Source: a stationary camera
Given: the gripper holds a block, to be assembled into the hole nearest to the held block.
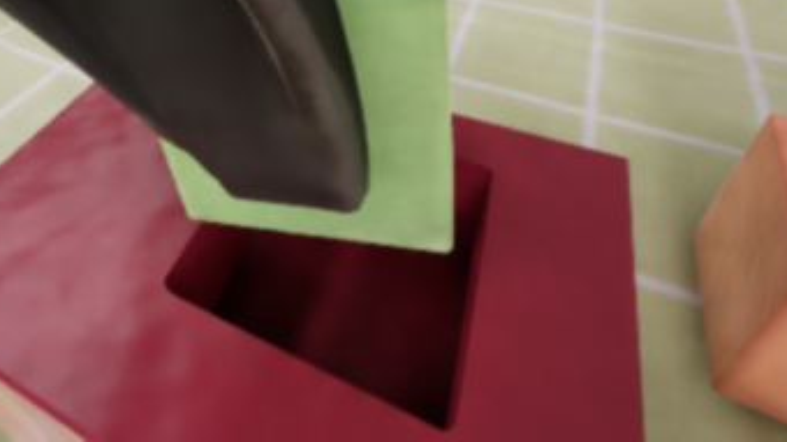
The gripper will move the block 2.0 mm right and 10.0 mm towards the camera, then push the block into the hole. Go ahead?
No. Swing the block's top 5 degrees right, pivoting on its leading end. Turn it 12 degrees clockwise, as seen from its top. Then make that move, and slide it straight in.
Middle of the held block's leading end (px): (328,134)
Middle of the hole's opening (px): (342,222)
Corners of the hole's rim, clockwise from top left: (280,104), (501,168), (452,435), (156,286)

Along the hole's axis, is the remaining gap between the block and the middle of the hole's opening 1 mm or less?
No
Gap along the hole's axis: 7.5 mm
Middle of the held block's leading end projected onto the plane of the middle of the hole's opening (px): (328,168)
